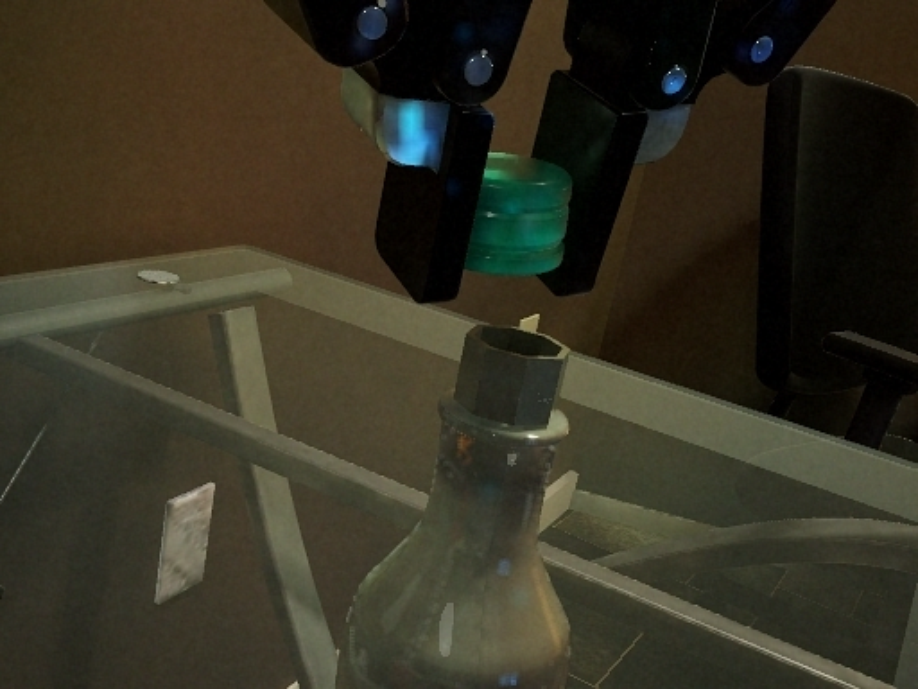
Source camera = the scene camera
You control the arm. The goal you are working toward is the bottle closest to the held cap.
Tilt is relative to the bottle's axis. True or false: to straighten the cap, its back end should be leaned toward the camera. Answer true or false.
false

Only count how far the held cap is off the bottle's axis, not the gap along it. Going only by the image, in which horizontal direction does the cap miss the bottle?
Leftward

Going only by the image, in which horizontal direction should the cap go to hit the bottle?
Rightward

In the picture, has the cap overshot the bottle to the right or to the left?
It has overshot to the left.

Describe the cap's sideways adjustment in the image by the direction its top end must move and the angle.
Right, 4°

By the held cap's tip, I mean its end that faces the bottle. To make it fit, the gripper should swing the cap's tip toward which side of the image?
Left

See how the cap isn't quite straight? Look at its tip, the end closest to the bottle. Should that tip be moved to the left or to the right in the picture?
Left
